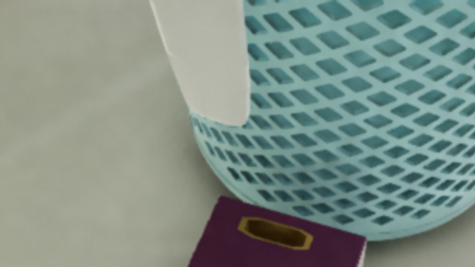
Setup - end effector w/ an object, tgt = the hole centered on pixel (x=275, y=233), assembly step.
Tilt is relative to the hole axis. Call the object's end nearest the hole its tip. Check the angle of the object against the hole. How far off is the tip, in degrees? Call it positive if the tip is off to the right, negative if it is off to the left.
+3°
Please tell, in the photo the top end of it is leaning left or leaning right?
left
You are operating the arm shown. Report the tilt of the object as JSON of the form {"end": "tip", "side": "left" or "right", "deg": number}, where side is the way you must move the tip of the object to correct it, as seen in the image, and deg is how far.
{"end": "tip", "side": "left", "deg": 3}
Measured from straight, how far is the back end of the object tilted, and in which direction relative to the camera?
10°, toward the camera
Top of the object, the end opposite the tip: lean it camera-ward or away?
Away
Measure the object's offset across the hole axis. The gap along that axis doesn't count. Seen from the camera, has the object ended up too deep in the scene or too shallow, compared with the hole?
Too deep
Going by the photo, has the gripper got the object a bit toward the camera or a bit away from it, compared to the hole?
A bit away from the camera, 1.5 mm.
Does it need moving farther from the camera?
No.
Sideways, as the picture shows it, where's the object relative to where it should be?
Too far left
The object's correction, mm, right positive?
7.9 mm
